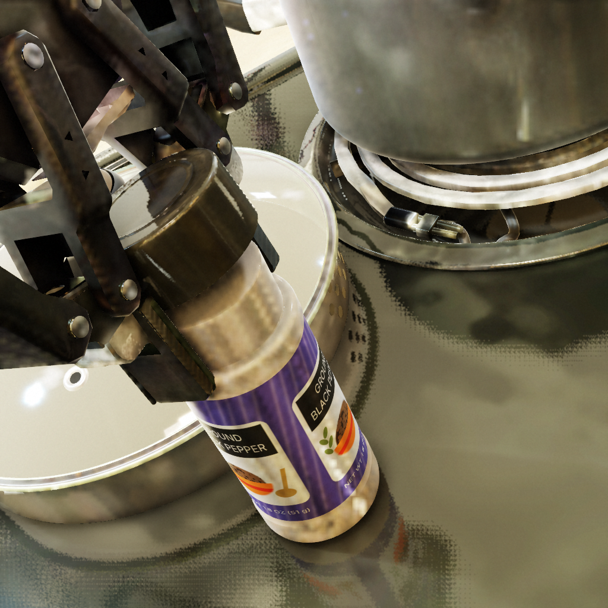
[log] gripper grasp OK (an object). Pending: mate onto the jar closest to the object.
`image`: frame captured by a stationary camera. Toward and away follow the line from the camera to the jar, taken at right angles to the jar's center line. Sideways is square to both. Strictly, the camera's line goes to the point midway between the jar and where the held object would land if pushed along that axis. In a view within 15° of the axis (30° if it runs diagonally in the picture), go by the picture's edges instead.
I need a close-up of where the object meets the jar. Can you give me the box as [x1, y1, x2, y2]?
[90, 160, 330, 400]
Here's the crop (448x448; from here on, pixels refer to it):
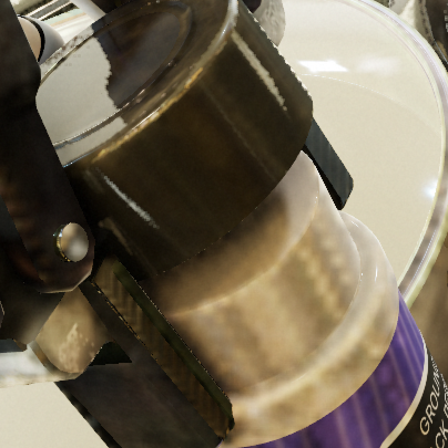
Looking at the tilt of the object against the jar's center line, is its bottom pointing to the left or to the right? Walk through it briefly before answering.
Bottom at [187, 178]
20 mm back along its center line: [106, 78]
If it were straight, that would be at [128, 75]
The difference has a component of 20.8 px to the left
At about 7.13 px/mm, that's 20.8 / 7.13 = 2.9 mm
Its top leans asin(2.9 / 20) = 8° that way, so its bottom points to the right
Answer: Right
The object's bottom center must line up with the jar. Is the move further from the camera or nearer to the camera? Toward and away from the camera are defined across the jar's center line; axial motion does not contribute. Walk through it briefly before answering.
Bottom at [187, 178], jar at [199, 220]
Gap along the axis ≈ 6.4 mm
Pushed straight on, it lands at [205, 208]
Its miss has a component of 7.7 px further from the camera
Scale that way ≈ 3.89 px/mm
Offset = 7.7 / 3.89 = 2.0 mm
Answer: Nearer
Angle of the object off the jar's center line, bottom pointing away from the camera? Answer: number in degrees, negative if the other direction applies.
-9
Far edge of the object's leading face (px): [160, 125]
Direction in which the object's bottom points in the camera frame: [0.50, 0.68, 0.54]
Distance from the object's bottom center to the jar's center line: 2.6 mm
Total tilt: 12 degrees
